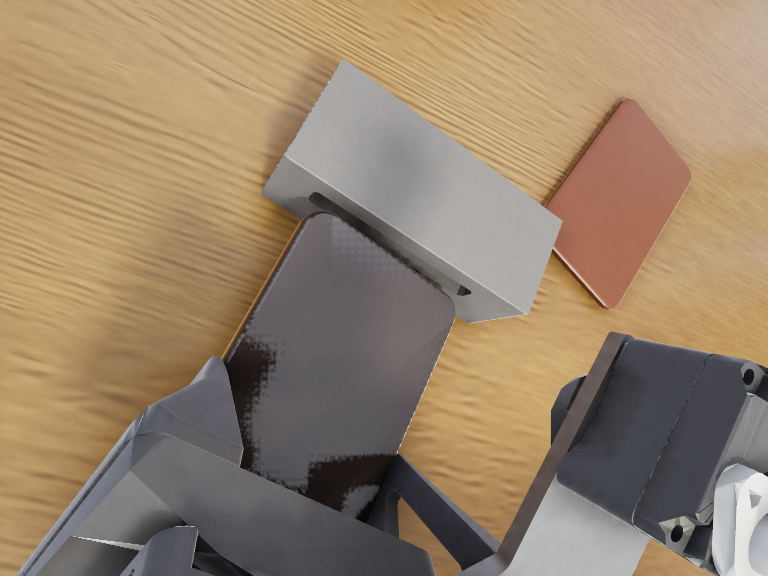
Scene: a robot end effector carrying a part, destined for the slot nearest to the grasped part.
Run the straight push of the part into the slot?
Not yet. Roll the part 6 deg counterclockwise, as seen from its back end. Shift the part 5.1 mm farther from the camera. Then push it straight in.
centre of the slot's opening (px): [392, 247]
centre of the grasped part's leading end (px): [390, 256]
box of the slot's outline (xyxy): [306, 190, 474, 296]
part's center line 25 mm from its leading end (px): [362, 312]
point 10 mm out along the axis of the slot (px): [382, 268]
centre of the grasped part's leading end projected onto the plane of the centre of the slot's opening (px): [396, 243]
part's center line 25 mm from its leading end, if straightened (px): [363, 312]
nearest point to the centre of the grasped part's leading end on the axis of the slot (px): [386, 260]
